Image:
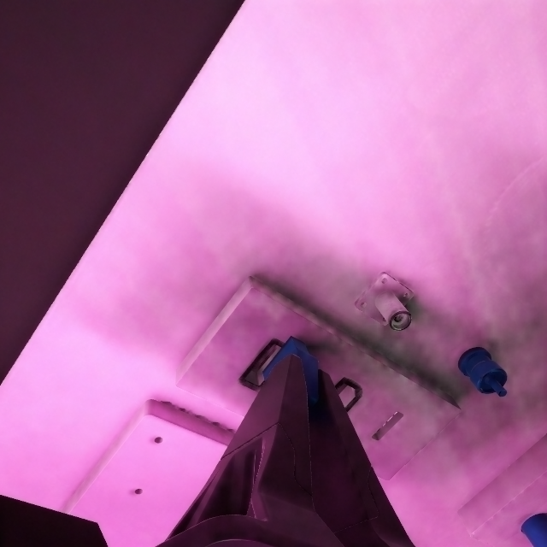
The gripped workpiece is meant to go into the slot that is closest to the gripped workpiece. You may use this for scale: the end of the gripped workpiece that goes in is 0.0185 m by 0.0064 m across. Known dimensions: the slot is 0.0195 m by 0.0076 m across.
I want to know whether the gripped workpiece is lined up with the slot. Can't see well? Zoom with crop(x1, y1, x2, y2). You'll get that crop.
crop(200, 280, 340, 420)
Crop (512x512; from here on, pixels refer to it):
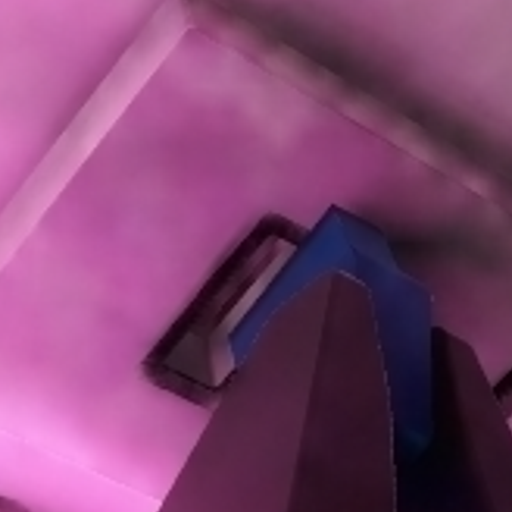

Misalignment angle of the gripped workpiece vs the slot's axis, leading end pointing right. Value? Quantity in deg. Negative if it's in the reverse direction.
-0.8

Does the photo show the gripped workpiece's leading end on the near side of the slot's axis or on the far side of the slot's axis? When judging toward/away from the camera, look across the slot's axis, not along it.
Near side

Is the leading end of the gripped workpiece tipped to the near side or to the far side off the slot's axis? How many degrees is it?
1.1° to the far side

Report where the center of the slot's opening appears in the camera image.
(243, 315)

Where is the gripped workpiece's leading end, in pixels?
(304, 283)

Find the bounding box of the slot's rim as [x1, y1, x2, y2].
[158, 231, 328, 394]

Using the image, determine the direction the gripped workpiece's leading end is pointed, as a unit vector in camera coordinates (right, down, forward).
[-0.17, -0.42, 0.89]

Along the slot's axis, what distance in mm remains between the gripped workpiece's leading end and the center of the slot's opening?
1.2 mm

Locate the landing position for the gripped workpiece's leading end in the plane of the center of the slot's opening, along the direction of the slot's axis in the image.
(302, 276)

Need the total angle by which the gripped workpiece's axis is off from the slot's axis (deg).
1.3
